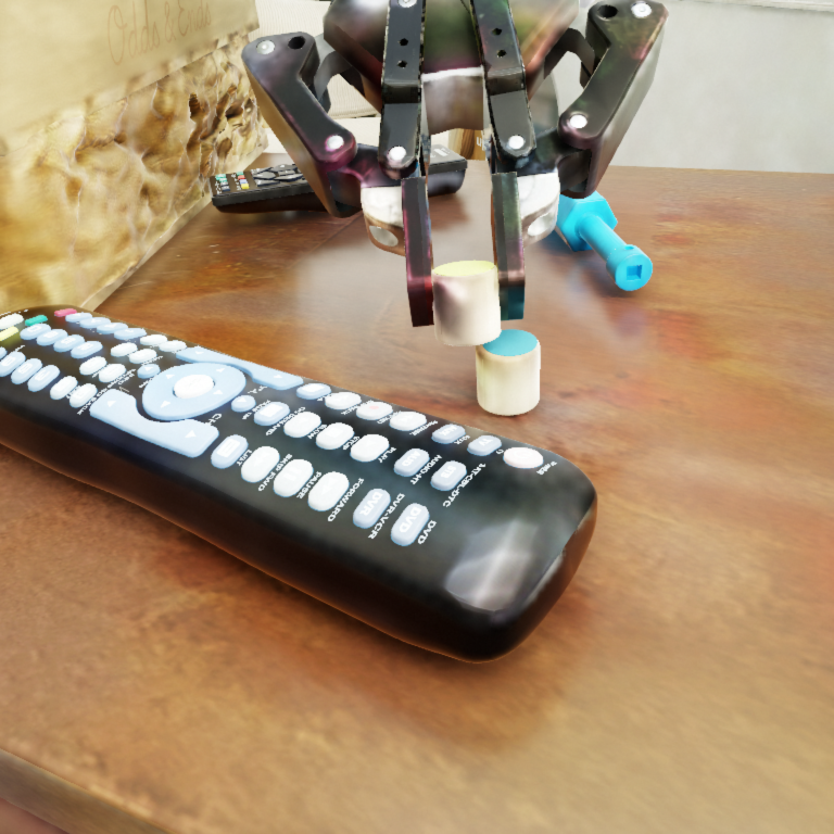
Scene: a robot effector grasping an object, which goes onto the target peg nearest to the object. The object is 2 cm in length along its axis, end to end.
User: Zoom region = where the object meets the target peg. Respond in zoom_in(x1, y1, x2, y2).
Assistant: zoom_in(340, 180, 600, 440)
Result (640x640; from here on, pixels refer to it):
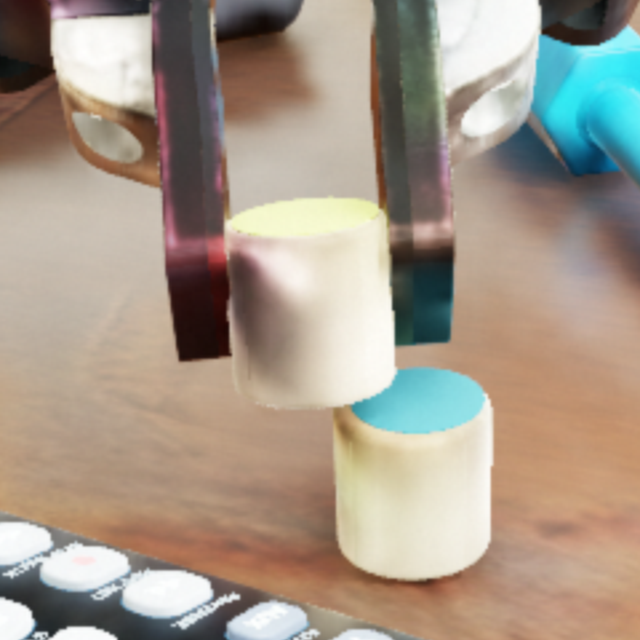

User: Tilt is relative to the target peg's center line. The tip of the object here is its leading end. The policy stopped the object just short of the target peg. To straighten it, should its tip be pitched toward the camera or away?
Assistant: Its tip should be pitched away from the camera.

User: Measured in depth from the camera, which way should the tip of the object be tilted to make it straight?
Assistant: Away from the camera

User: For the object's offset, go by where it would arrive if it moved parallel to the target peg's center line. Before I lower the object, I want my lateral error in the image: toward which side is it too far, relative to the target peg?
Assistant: The left.

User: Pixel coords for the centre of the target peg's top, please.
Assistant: (411,401)

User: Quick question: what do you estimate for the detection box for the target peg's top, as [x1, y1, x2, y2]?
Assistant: [333, 365, 491, 440]

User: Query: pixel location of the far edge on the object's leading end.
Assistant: (316,358)

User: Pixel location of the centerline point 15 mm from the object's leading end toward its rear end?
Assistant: (306,255)

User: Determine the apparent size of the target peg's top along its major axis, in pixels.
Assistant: 158 px

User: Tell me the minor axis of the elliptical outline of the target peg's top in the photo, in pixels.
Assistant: 74 px

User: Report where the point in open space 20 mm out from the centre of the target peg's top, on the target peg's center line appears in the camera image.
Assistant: (408,237)

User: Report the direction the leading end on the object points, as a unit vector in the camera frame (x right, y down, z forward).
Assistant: [0.09, 0.90, 0.42]

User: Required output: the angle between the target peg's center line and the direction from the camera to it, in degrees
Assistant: 62 degrees

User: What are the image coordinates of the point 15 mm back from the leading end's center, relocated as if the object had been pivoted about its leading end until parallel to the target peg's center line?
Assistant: (309,261)

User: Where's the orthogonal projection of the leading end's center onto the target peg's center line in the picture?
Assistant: (411,382)

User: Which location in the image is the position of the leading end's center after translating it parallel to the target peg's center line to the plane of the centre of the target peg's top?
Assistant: (315,403)
